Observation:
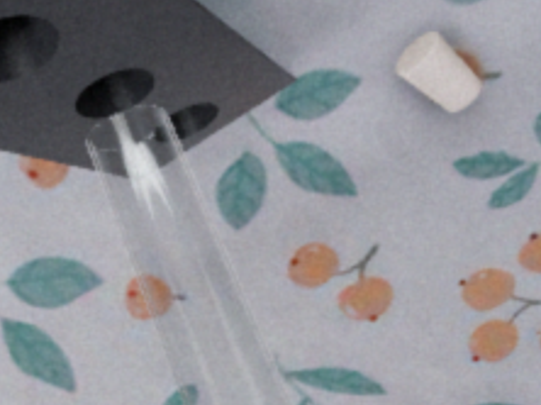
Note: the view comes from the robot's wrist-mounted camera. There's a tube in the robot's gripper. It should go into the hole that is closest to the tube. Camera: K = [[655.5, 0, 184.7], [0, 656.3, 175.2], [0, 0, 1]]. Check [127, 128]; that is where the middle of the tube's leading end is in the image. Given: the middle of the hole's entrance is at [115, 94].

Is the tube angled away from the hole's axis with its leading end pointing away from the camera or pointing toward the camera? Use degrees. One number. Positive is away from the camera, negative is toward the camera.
0

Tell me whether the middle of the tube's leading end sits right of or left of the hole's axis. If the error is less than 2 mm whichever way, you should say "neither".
neither

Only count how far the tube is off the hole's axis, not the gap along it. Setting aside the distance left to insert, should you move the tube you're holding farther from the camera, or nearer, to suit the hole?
Farther

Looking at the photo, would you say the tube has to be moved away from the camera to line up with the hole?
Yes
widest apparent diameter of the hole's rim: 85 px
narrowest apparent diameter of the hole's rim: 40 px
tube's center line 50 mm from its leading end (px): [211, 338]
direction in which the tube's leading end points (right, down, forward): [-0.37, -0.87, 0.33]
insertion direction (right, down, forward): [-0.39, -0.86, 0.33]
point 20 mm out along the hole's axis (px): [145, 164]
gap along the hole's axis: 13.2 mm
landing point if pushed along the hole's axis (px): [106, 81]
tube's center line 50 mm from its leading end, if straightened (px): [216, 335]
